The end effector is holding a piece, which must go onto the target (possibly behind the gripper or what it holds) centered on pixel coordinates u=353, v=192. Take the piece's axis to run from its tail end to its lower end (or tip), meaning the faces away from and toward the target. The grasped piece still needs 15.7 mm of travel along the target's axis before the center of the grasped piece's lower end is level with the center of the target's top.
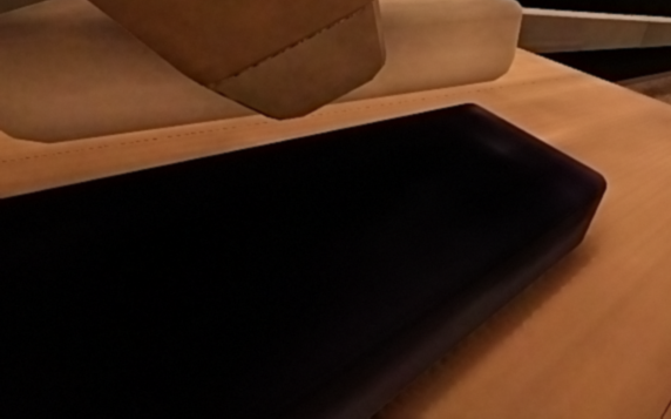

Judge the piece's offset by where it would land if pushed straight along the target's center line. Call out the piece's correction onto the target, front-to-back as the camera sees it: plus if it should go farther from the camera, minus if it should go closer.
-37 mm
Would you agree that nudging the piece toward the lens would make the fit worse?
No
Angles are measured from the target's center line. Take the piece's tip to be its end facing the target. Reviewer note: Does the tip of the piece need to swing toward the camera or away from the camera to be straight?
The tip needs to swing 2° toward the camera.
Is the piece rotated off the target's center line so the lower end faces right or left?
Right
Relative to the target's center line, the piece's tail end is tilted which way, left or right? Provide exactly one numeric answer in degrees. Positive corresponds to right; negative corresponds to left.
-8
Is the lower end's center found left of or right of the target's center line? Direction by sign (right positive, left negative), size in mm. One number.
-9
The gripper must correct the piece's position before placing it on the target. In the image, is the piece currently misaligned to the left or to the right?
To the left
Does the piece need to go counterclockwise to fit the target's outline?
Yes
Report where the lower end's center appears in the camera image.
[312, 67]
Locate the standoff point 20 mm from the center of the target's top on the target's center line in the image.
[354, 109]
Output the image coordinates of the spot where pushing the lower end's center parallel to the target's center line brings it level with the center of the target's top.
[314, 118]
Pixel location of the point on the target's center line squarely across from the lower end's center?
[354, 129]
